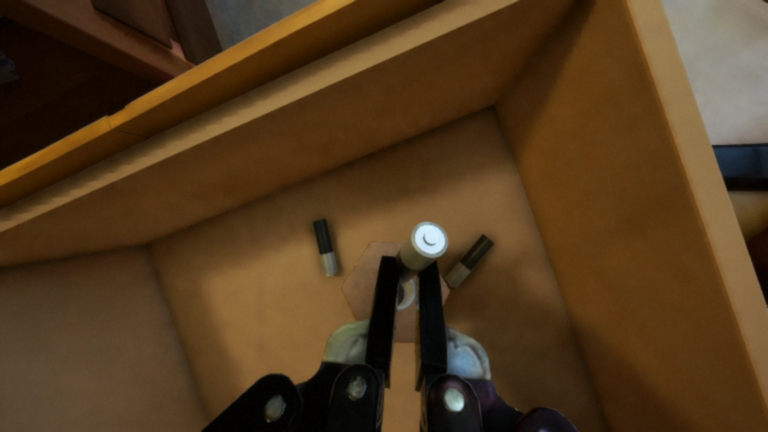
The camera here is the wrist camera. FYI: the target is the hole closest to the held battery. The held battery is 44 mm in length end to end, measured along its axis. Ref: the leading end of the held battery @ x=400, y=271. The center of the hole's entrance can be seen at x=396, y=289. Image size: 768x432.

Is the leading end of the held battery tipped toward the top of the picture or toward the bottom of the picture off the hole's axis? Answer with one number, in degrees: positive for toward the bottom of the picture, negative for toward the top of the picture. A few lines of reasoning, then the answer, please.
Leading end at x=400, y=271
30 mm back along its center line: x=418, y=252
If it were straight, that would be at x=416, y=256
The difference has a component of 4.5 px toward the top of the picture
At about 3.11 px/mm, that's 4.5 / 3.11 = 1.4 mm
Its back end leans asin(1.4 / 30) = 3° that way, so its leading end points toward the bottom of the picture
Answer: 3
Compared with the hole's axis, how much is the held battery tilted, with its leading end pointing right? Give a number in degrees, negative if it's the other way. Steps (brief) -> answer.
Leading end at x=400, y=271
30 mm back along its center line: x=418, y=252
If it were straight, that would be at x=416, y=256
The difference has a component of 2.2 px right
At about 3.09 px/mm, that's 2.2 / 3.09 = 0.7 mm
Its back end leans asin(0.7 / 30) = 1° that way, so its leading end points left
Answer: -1
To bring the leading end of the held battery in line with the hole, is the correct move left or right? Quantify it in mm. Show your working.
Leading end at x=400, y=271, hole at x=396, y=289
Gap along the axis ≈ 17.7 mm
Pushed straight in, it lands at x=394, y=277
Its miss has a component of 2.2 px left
Scale that way ≈ 2.05 px/mm
Offset = 2.2 / 2.05 = 1.1 mm
Answer: 1.1 mm right
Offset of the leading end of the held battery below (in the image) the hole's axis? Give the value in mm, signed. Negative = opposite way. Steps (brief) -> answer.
Leading end at x=400, y=271, hole at x=396, y=289
Gap along the axis ≈ 17.7 mm
Pushed straight in, it lands at x=394, y=277
Its miss has a component of 12.0 px toward the top of the picture
Scale that way ≈ 2.13 px/mm
Offset = 12.0 / 2.13 = 5.6 mm
Answer: -5.6
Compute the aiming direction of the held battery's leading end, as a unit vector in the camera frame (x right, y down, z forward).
[-0.14, 0.40, 0.91]
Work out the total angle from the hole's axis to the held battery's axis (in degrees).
3
